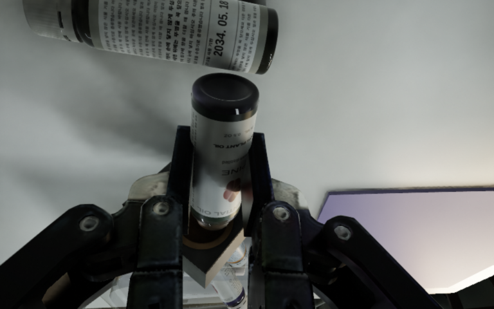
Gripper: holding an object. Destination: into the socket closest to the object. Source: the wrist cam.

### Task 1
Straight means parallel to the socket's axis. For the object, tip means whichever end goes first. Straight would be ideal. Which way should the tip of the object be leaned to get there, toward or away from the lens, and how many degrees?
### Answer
Away from the lens, 15°
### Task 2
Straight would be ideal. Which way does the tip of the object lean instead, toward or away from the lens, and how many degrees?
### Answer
Toward the lens, 15°
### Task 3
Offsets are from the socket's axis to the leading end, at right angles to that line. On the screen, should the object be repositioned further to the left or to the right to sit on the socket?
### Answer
It should be repositioned further to the left.
